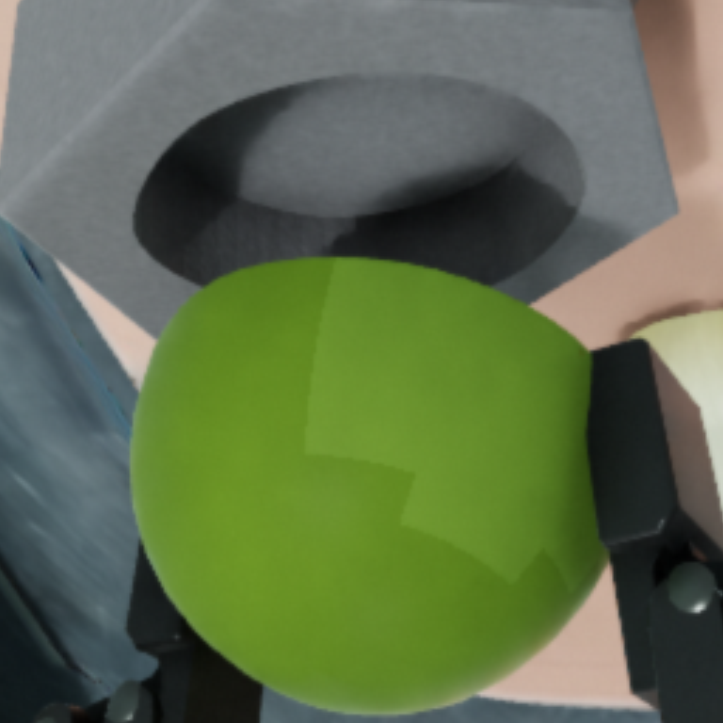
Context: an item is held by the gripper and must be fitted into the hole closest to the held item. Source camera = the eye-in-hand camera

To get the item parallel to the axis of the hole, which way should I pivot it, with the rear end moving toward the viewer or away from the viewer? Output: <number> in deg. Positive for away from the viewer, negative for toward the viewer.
+14.1
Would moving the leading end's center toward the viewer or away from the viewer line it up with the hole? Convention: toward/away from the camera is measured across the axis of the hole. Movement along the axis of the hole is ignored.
Toward
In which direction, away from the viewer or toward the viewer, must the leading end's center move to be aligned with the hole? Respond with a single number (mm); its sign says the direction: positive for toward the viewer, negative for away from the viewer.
+2.2
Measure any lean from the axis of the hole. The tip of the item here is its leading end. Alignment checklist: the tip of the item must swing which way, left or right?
left
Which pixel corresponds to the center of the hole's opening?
(367, 214)
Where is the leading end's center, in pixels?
(391, 425)
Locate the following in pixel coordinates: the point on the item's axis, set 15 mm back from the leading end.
(367, 547)
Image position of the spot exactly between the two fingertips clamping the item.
(414, 458)
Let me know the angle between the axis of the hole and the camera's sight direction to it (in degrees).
57.0
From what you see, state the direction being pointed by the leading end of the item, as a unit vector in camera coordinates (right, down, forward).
[0.12, -0.62, 0.77]
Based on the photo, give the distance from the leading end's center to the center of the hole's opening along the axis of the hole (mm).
27.0
